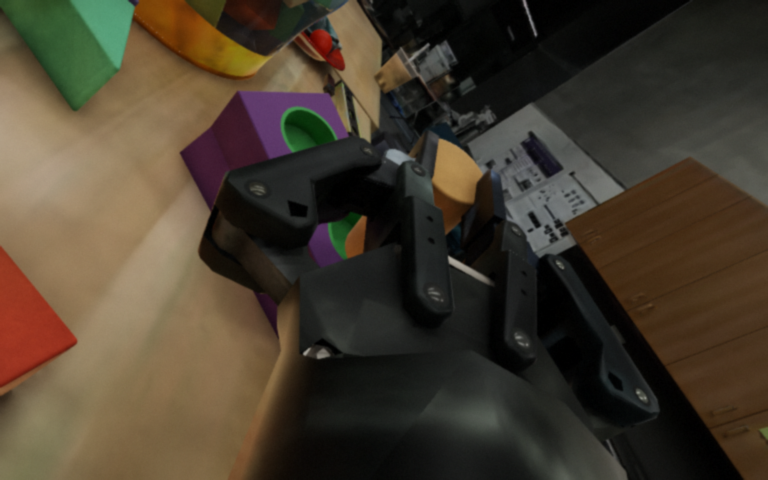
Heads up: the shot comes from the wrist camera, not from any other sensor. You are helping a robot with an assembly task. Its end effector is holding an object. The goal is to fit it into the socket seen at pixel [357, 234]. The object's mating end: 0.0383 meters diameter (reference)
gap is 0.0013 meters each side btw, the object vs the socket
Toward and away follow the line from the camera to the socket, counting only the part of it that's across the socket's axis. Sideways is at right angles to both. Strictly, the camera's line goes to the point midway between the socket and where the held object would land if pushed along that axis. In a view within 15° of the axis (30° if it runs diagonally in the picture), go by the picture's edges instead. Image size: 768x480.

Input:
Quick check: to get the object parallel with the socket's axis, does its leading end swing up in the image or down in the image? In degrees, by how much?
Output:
14 degrees up

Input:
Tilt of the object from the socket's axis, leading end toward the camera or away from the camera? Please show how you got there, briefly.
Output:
If it were straight, the object would be seen about 47° from end-on
It's seen about 43° from end-on
Its tail end leans 47 - 43 = 4° toward the camera, so its leading end points away from the camera
So: Away

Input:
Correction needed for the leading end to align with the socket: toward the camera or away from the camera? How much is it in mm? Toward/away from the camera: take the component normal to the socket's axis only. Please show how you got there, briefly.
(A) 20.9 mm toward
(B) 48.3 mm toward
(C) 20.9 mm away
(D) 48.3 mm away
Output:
Leading end at (374, 254), socket at (357, 234)
Gap along the axis ≈ 24.7 mm
Pushed straight in, it lands at (348, 268)
Its miss has a component of 23.8 px toward the camera
Scale that way ≈ 1.14 px/mm
Offset = 23.8 / 1.14 = 20.9 mm
So: C

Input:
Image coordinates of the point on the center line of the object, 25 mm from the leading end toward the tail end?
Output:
(396, 230)

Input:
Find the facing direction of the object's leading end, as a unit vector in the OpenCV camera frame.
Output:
[-0.48, 0.53, 0.70]

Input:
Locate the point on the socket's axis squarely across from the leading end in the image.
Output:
(382, 220)
